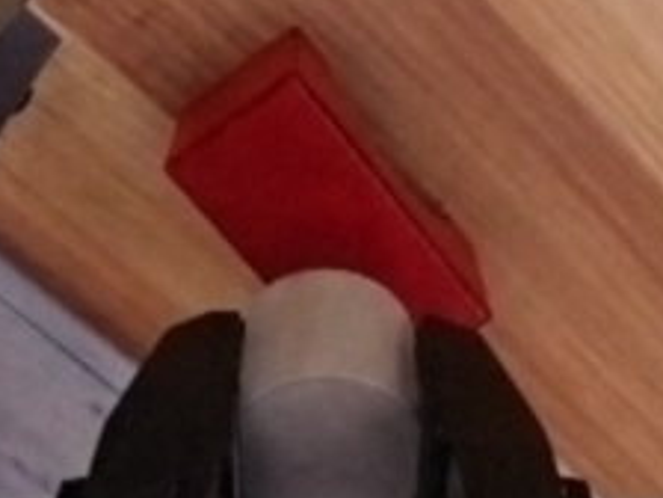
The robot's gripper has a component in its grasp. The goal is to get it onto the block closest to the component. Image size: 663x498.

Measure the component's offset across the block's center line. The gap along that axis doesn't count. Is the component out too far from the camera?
Yes
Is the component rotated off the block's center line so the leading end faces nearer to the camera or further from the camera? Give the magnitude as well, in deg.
1° nearer
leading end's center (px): (324, 347)
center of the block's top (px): (333, 247)
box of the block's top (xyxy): [158, 68, 496, 403]
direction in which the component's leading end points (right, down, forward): [0.02, -0.51, 0.86]
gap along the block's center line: 27.8 mm
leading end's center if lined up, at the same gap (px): (336, 328)
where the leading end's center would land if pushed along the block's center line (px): (323, 265)
